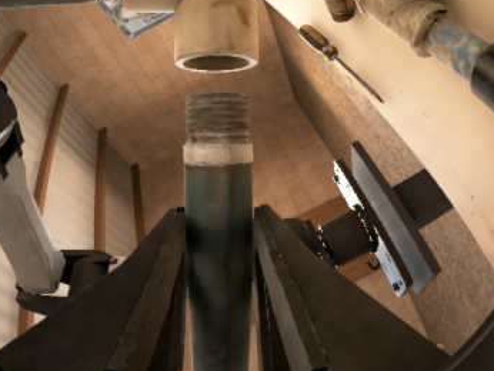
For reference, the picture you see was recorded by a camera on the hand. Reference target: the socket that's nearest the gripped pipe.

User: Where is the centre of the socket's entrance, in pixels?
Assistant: (216, 63)

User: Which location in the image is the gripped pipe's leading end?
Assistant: (217, 97)

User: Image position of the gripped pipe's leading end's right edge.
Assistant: (249, 96)

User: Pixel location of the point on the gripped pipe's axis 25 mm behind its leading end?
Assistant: (218, 178)

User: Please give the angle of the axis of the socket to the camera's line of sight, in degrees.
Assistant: 76.9

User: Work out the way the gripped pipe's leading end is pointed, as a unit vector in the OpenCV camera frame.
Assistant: [-0.02, -1.00, 0.01]

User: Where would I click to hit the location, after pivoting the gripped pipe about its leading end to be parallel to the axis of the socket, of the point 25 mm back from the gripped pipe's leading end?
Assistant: (218, 178)

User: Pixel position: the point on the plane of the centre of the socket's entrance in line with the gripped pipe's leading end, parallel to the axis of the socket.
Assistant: (216, 61)

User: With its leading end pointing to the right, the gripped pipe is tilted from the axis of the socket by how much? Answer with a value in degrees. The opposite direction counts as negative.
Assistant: -0.4

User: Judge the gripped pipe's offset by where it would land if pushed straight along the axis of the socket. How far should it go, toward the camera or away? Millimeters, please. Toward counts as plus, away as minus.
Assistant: -3.6 mm

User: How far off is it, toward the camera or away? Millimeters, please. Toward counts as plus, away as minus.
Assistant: +3.6 mm
